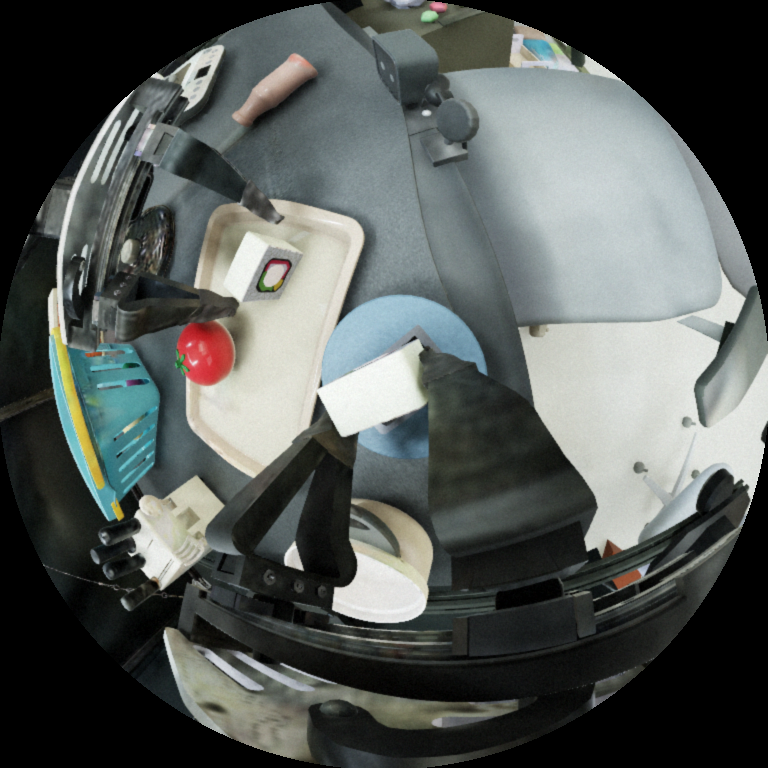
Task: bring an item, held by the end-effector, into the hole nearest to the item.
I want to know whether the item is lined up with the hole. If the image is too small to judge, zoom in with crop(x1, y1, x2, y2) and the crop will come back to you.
crop(310, 260, 510, 460)
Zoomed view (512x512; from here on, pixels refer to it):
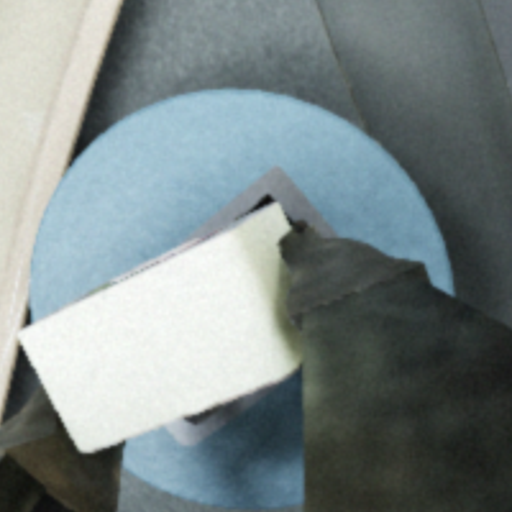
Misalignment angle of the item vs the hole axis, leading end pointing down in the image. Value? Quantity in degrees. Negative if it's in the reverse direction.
-0.3
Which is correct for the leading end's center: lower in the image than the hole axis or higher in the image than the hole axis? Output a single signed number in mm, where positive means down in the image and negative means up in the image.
-6.0
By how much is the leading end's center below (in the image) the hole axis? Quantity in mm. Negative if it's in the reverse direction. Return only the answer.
-6.0
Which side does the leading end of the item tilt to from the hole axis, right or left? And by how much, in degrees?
Right, 2.6 degrees
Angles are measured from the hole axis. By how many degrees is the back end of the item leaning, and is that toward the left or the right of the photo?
2.6°, toward the left.
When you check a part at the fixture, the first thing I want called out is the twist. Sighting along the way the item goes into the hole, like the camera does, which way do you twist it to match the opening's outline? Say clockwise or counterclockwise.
counterclockwise
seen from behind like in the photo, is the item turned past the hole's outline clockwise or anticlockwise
clockwise
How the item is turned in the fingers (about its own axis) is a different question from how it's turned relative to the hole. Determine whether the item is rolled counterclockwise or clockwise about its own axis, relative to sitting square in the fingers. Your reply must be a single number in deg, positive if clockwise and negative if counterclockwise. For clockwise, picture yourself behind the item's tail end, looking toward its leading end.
0.9
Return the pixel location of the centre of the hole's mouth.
(228, 317)
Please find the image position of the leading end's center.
(214, 294)
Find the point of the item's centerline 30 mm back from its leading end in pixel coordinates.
(156, 344)
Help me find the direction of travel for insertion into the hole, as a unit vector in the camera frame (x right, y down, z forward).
[0.26, -0.27, 0.93]
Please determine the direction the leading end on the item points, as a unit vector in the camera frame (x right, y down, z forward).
[0.30, -0.27, 0.91]
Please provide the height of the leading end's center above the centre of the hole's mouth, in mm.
6.4 mm
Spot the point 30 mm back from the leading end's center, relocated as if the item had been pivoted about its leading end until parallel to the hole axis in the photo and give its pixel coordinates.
(165, 344)
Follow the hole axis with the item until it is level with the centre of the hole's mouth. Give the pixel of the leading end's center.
(221, 286)
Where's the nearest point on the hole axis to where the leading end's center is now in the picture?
(220, 326)
